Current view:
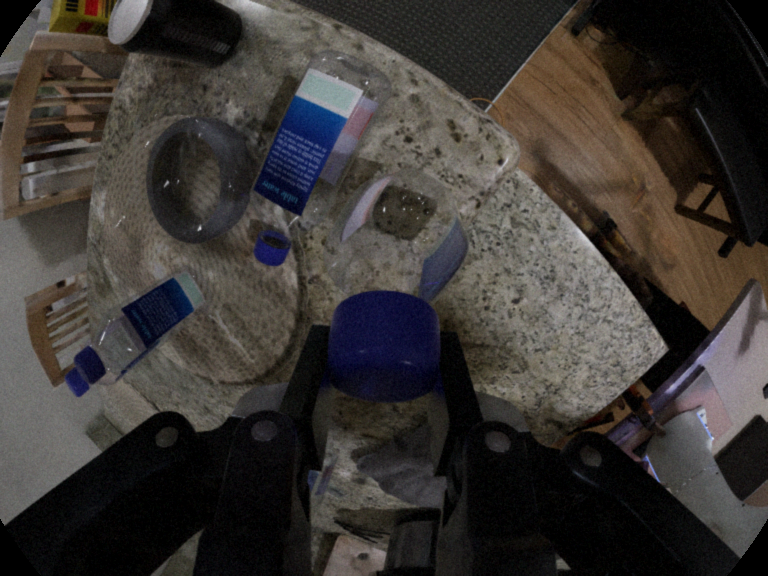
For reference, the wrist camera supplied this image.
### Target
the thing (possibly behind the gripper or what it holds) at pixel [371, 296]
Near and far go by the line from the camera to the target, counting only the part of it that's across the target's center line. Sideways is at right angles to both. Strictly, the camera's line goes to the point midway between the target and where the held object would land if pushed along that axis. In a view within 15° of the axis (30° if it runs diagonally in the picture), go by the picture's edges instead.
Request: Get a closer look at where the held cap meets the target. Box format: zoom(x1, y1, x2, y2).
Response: zoom(300, 250, 490, 440)
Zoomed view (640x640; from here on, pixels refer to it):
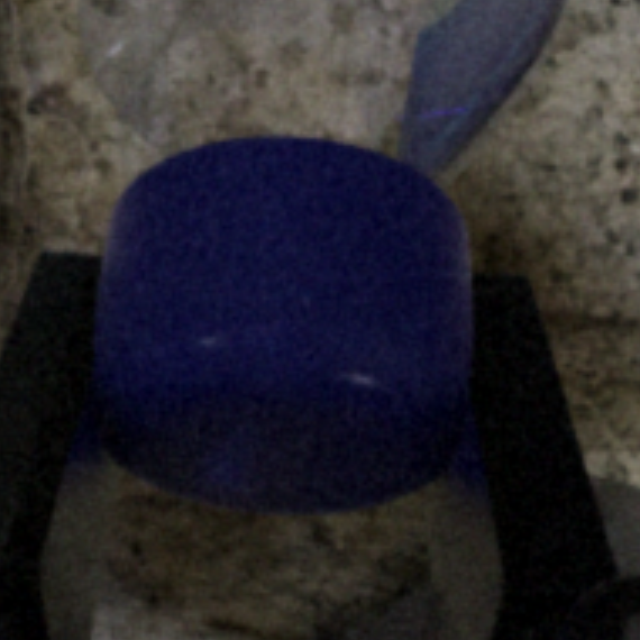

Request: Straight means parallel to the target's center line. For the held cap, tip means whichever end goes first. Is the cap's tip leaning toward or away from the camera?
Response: It's leaning toward the camera.

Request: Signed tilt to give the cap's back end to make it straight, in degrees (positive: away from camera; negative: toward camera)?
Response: -21°

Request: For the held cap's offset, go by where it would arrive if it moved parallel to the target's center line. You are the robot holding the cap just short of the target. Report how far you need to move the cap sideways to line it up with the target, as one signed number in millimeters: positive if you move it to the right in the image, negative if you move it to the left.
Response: -7 mm

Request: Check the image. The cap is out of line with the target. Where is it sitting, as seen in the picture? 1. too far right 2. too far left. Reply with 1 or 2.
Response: 1

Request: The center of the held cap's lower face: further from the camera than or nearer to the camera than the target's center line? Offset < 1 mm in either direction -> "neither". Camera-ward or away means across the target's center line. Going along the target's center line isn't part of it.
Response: neither
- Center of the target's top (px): (241, 156)
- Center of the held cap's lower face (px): (288, 250)
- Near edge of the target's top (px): (286, 40)
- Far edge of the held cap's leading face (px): (233, 332)
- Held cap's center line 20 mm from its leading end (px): (276, 463)
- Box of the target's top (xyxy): [116, 31, 372, 268]
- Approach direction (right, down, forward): [0.18, -0.41, 0.90]
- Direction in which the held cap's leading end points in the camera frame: [0.05, -0.75, 0.66]
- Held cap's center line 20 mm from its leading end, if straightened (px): (239, 393)
